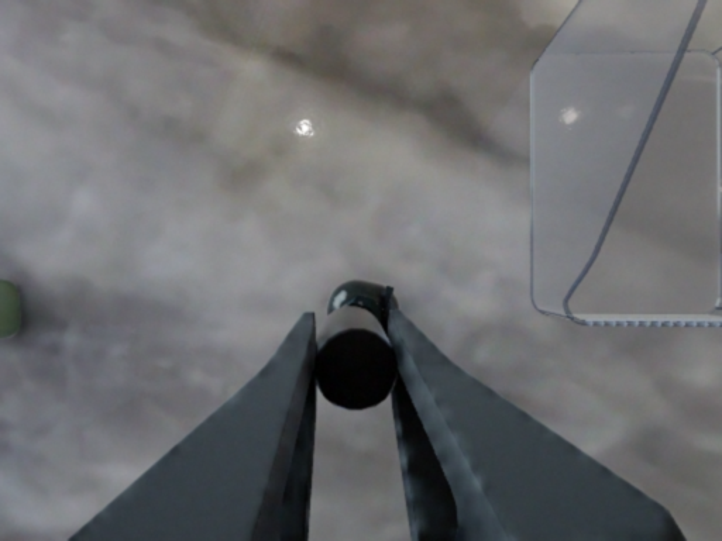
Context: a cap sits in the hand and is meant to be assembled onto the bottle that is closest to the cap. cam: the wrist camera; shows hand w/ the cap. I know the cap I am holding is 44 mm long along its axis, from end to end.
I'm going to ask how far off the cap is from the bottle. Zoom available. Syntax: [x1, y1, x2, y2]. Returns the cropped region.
[260, 270, 410, 420]
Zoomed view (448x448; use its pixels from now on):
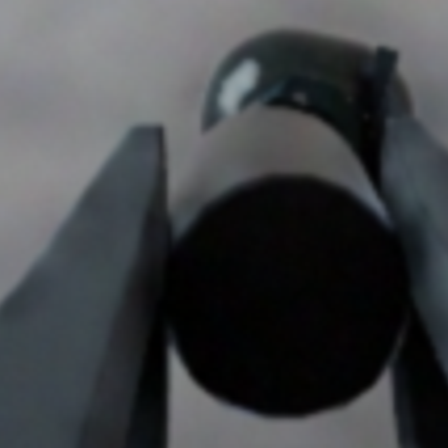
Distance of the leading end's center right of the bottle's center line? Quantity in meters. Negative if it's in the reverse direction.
-0.001
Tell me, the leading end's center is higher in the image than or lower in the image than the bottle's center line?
lower
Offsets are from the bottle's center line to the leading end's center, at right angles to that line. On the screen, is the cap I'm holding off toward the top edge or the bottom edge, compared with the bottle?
bottom
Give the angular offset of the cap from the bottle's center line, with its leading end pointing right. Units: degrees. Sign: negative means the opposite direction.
-6
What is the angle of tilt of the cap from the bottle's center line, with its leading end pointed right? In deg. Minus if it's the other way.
-6
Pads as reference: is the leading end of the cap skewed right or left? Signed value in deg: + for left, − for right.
0
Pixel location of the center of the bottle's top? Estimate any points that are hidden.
[286, 170]
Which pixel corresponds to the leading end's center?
[270, 202]
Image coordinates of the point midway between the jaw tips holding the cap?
[274, 174]
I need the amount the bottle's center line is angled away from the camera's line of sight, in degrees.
8°
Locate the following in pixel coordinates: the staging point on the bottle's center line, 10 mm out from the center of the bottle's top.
[279, 182]
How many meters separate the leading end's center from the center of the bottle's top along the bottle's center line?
Can't tell exactly when looking along the axis: probably 0.001 to 0.016 m. A side view would settle it.
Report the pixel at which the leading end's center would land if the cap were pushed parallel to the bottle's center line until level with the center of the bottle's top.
[273, 197]
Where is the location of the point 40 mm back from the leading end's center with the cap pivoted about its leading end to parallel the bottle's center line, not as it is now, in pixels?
[230, 281]
